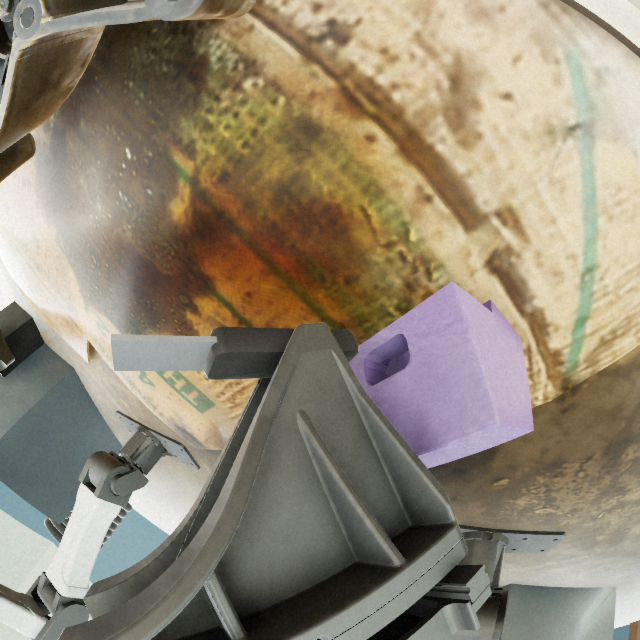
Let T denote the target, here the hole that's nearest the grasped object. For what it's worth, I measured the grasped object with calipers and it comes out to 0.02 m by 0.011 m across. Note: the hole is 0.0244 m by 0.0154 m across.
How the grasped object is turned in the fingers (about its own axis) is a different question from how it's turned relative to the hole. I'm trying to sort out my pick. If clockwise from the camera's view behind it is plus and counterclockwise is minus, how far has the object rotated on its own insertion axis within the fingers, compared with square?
-6°
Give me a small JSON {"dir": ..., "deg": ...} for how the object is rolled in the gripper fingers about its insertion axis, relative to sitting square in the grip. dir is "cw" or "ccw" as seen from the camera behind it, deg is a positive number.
{"dir": "ccw", "deg": 6}
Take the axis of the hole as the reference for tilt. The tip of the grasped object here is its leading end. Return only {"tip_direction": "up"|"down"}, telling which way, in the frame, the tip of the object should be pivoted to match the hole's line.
{"tip_direction": "down"}
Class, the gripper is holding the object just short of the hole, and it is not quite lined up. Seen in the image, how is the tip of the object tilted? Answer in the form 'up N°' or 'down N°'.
up 16°
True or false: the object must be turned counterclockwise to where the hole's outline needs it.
False
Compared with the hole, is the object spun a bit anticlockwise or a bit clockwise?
anticlockwise
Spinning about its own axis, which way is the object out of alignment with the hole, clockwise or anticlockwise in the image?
It's out anticlockwise.
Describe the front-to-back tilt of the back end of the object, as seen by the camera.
Leaning toward the camera
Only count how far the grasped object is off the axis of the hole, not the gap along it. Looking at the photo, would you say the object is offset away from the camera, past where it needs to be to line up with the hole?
Yes
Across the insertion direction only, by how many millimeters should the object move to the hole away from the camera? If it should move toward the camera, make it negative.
-9.3 mm
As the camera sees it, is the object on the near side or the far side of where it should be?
the far side
